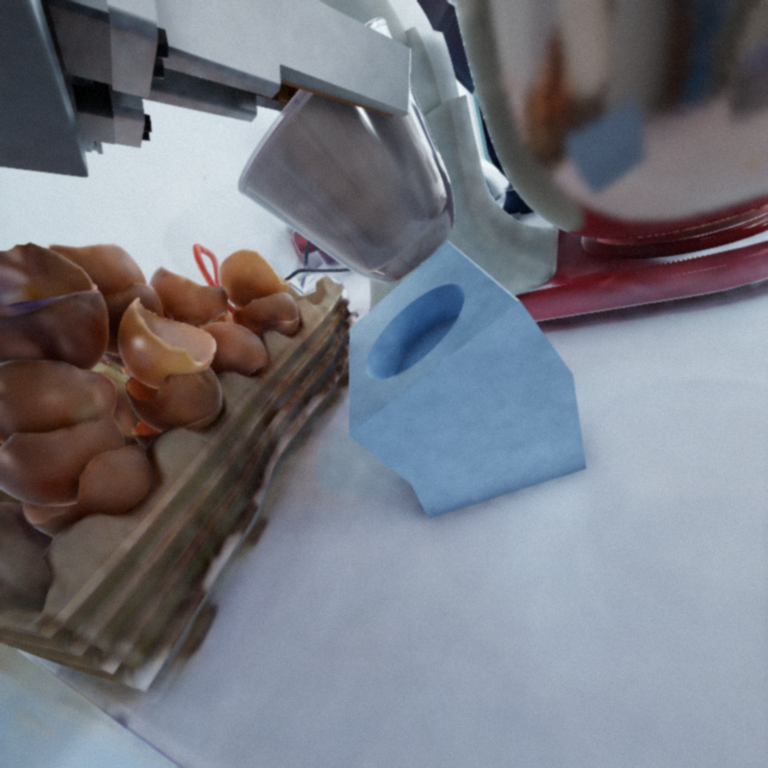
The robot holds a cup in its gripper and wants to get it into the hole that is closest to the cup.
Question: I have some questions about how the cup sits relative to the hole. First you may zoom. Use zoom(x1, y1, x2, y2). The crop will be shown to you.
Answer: zoom(210, 0, 660, 450)
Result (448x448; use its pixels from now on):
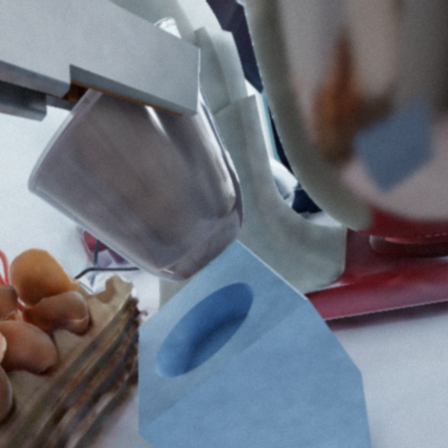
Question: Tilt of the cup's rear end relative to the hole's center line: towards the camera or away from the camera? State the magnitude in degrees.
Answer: 0°
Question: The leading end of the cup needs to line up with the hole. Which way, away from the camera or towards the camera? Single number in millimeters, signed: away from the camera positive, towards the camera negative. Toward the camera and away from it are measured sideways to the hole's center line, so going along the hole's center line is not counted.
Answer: -7.3
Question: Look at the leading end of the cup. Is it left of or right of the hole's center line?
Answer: right
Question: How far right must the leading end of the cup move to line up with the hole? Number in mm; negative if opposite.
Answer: -24.0
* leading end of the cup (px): (206, 249)
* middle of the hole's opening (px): (200, 328)
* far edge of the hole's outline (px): (189, 310)
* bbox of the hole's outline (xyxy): [155, 283, 253, 377]
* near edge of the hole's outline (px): (215, 353)
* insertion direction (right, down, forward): [0.67, 0.61, 0.43]
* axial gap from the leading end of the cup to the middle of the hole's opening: 22.2 mm
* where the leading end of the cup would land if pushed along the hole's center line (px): (237, 287)
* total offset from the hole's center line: 25.1 mm
